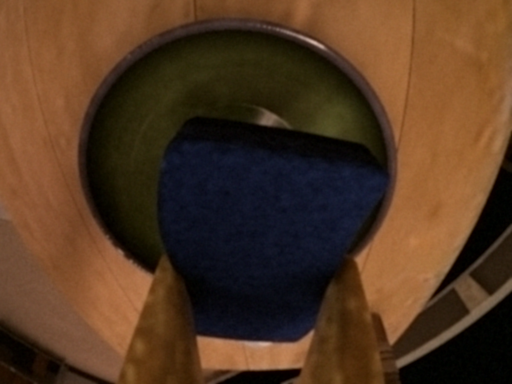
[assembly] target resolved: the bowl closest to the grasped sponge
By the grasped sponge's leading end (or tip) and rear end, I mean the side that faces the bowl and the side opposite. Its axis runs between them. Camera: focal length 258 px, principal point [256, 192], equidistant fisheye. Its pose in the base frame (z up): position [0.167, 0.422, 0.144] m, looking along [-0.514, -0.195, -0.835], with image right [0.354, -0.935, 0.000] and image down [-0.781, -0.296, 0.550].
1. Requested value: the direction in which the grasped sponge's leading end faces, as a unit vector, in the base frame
[0.01, 0.00, -1.00]

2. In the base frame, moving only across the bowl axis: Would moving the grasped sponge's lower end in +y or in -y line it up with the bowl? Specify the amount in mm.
+y, 11.6 mm

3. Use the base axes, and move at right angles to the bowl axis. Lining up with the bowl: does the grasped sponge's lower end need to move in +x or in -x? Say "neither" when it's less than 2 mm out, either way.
-x

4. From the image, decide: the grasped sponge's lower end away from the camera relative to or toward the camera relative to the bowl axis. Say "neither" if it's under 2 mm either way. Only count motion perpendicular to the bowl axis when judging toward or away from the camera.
toward

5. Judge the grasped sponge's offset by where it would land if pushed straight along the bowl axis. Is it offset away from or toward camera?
Toward

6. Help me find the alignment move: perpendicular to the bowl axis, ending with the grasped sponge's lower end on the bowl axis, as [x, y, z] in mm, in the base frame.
[-13.5, 11.6, 0.0]

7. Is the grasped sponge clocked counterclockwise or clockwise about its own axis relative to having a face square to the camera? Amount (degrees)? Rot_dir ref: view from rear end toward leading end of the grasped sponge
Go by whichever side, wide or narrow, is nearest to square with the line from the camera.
clockwise, 5°
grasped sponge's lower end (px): [257, 247]
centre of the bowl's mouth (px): [231, 207]
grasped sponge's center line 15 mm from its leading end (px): [257, 273]
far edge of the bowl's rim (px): [229, 299]
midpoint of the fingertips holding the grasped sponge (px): [258, 253]
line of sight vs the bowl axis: 37°
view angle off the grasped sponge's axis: 46°
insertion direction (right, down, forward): [0.00, -0.55, 0.84]
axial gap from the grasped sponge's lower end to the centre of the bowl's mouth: 41.8 mm
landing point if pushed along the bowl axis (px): [257, 195]
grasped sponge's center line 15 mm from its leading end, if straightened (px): [257, 273]
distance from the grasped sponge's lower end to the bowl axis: 17.7 mm
